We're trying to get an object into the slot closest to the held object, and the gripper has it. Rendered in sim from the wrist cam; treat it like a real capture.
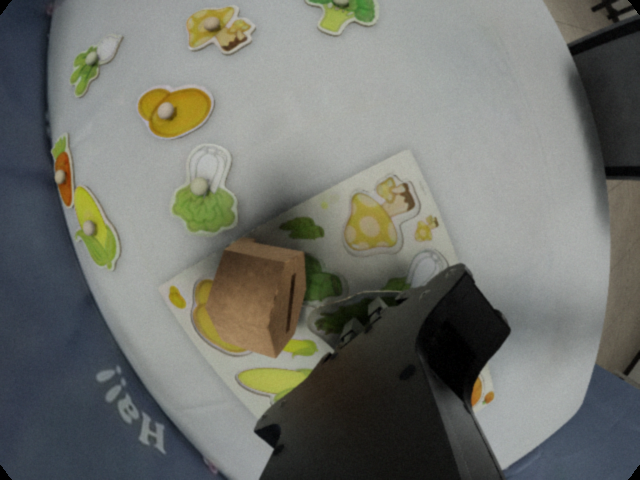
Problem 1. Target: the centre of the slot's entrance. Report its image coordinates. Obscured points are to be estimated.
(290, 304)
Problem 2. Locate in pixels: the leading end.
(307, 319)
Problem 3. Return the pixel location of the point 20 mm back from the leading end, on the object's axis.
(342, 326)
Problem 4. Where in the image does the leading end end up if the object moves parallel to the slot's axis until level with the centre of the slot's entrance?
(287, 314)
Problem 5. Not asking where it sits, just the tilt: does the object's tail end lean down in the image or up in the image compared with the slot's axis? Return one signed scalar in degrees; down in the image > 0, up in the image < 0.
-1
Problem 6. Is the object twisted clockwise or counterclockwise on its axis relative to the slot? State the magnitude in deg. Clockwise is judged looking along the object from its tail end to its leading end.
clockwise, 7 degrees
